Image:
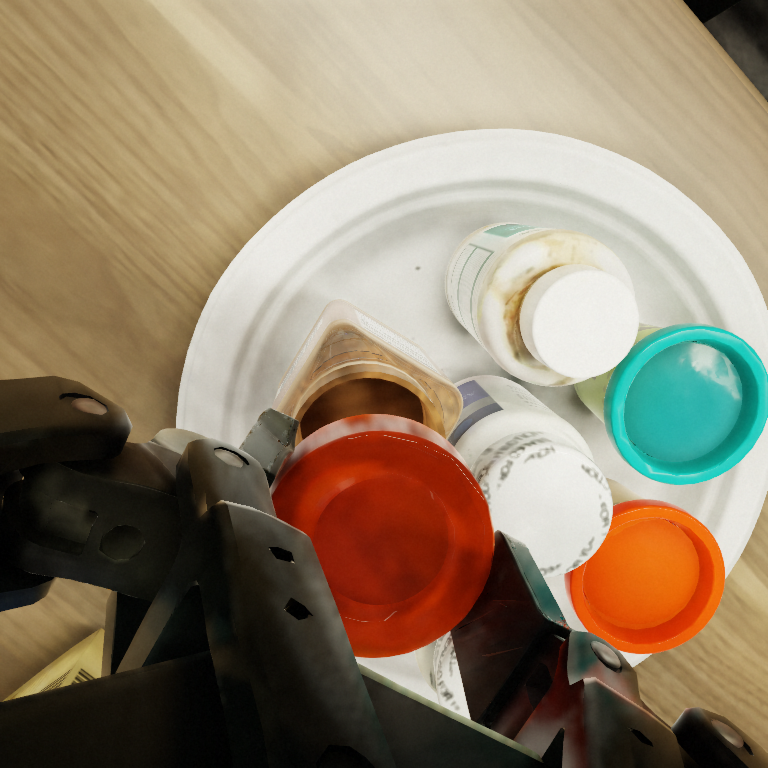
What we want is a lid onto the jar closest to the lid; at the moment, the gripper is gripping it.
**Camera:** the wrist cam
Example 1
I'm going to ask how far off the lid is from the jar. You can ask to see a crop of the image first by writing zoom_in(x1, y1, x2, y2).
zoom_in(190, 308, 650, 768)
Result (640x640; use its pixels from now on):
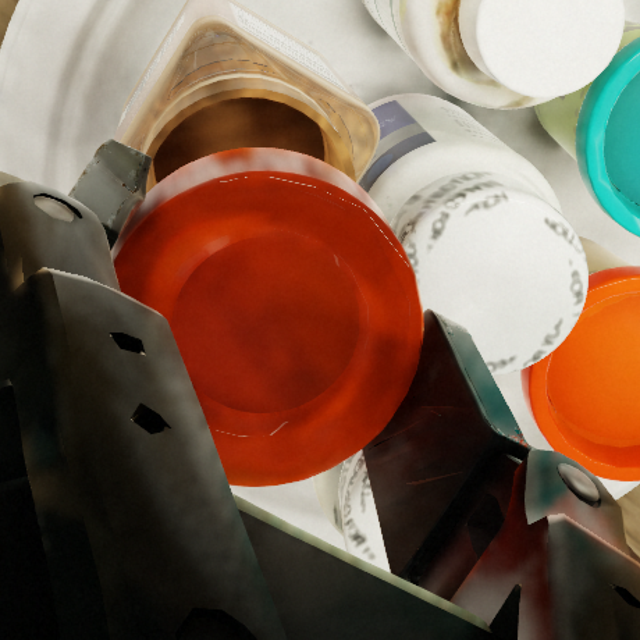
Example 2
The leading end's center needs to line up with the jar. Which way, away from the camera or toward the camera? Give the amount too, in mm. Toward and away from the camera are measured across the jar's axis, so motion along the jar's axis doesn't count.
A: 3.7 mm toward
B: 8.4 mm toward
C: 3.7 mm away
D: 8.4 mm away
B
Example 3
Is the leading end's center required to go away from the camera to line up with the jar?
No
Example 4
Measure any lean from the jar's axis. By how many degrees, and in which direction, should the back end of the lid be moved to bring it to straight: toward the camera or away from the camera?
3.5°, away from the camera
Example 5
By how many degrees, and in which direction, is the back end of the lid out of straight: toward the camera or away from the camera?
3.5°, toward the camera
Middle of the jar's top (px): (246, 198)
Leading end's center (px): (255, 296)
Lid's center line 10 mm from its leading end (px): (258, 320)
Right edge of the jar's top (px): (357, 182)
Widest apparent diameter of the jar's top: 223 px
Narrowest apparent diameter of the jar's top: 211 px
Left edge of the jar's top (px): (135, 214)
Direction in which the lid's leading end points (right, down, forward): [-0.06, -0.14, 0.99]
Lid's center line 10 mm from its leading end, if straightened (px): (258, 324)
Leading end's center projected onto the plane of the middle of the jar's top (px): (248, 246)
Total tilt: 3.5°
